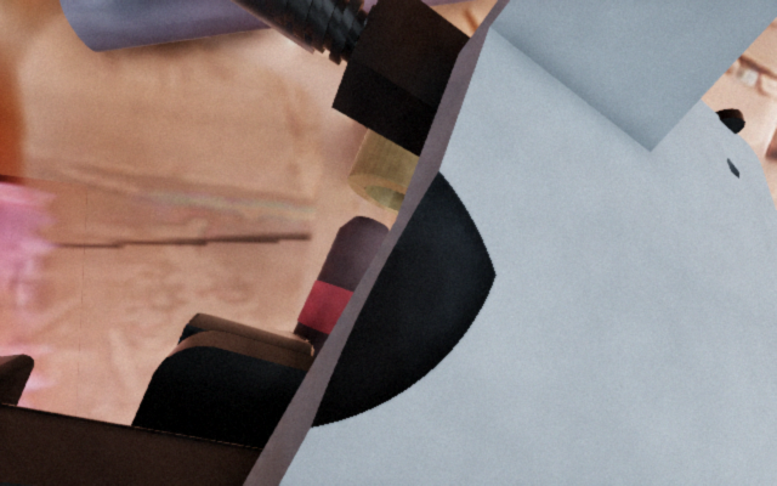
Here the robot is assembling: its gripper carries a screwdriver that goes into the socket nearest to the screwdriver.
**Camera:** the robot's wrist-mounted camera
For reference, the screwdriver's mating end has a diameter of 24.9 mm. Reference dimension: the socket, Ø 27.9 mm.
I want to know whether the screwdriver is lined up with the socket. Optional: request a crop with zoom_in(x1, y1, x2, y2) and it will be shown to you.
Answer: zoom_in(260, 130, 500, 370)
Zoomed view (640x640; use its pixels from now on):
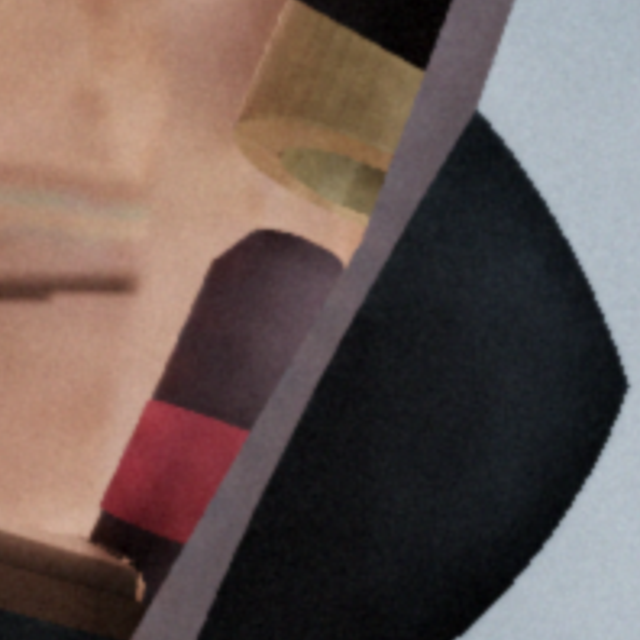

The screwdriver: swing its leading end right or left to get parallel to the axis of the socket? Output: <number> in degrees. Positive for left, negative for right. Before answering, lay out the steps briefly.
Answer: Leading end at [297, 250]
30 mm back along its center line: [231, 427]
If it were straight, that would be at [224, 425]
The difference has a component of 7.4 px right
At about 6.5 px/mm, that's 7.4 / 6.5 = 1.1 mm
Its back end leans asin(1.1 / 30) = 2° that way, so its leading end points left
Final answer: -2

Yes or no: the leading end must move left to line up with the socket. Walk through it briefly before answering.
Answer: Leading end at [297, 250], socket at [359, 189]
Gap along the axis ≈ 12.7 mm
Pushed straight in, it lands at [326, 179]
Its miss has a component of 34.0 px left
Scale that way ≈ 6.16 px/mm
Offset = 34.0 / 6.16 = 5.5 mm
Final answer: No

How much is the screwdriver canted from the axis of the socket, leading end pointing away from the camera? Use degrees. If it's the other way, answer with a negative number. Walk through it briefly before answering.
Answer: If it were straight, the screwdriver would be seen about 80° from end-on
It's seen about 75° from end-on
Its back end leans 80 - 75 = 5° closer to the camera, so its leading end points farther from the camera
Final answer: 5

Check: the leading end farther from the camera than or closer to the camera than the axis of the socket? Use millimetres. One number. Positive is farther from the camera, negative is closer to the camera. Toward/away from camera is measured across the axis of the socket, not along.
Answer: 1.9

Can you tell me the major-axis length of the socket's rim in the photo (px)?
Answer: 176

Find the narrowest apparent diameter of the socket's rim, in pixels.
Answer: 49

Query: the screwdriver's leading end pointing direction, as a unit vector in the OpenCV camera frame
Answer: [0.32, -0.92, 0.23]
